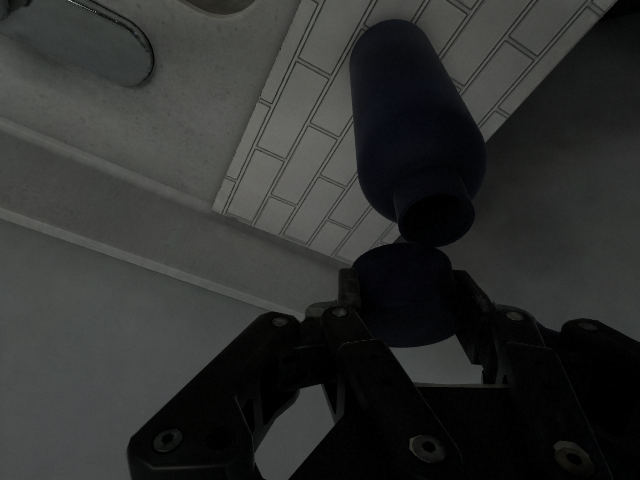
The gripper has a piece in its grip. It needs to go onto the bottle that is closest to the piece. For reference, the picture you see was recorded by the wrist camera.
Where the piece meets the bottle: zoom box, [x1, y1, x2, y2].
[230, 110, 510, 390]
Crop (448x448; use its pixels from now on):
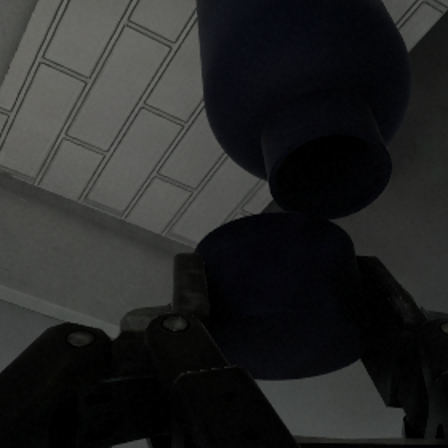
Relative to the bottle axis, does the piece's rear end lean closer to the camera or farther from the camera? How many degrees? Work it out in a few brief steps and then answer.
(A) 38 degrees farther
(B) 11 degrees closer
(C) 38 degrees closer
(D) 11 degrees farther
If it were straight, the piece would be seen about 48° from end-on
It's seen about 59° from end-on
Its rear end leans 59 - 48 = 11° farther from the camera, so its leading end points closer to the camera
Final answer: D
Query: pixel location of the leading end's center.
(271, 255)
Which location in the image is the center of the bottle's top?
(329, 177)
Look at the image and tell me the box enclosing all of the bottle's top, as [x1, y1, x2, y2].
[269, 128, 391, 220]
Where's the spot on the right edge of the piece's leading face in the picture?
(353, 243)
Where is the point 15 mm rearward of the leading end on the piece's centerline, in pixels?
(277, 305)
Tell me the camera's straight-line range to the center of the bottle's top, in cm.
20.0 cm
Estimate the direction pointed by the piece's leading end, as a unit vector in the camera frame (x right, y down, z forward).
[0.03, -0.81, 0.58]
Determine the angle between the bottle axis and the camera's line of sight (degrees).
43
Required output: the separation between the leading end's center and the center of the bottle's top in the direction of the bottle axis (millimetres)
31.6
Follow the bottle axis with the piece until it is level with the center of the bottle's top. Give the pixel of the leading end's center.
(259, 178)
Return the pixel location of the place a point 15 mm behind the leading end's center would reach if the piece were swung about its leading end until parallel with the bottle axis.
(279, 299)
